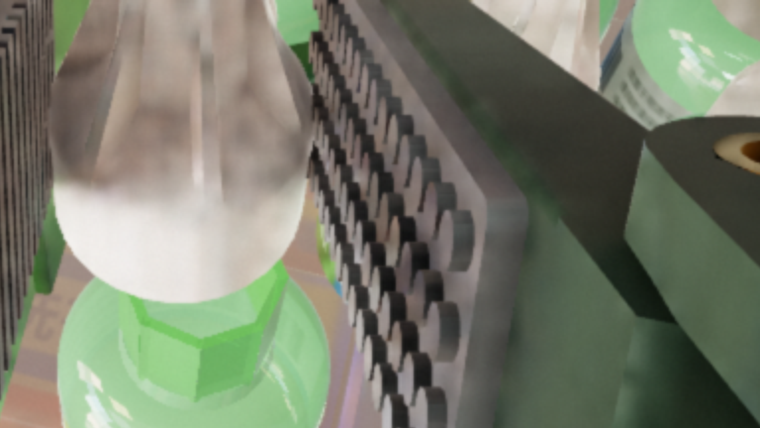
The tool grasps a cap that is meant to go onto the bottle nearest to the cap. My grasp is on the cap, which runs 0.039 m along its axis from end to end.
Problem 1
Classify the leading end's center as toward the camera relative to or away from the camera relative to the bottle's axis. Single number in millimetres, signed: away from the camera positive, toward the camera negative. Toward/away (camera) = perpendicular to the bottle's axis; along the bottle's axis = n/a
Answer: -3
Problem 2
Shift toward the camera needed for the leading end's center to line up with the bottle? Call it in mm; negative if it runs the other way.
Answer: -3
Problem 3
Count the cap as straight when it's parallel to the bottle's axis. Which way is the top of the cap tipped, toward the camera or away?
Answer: toward
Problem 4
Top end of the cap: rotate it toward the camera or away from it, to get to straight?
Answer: Away
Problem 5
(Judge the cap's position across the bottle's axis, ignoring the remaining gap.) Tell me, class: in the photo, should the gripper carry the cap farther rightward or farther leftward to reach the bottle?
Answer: It should carry it farther rightward.
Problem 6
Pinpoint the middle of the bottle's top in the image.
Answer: [203, 273]
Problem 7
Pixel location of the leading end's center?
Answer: [178, 193]
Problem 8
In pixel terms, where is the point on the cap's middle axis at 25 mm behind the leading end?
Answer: [183, 45]
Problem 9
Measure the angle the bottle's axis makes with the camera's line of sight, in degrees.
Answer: 30°
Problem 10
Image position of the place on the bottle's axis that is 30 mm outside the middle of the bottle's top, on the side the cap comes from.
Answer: [219, 130]
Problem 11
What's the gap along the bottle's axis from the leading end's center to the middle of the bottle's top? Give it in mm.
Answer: 22 mm
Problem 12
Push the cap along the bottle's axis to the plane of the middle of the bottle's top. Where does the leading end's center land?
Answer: [171, 291]
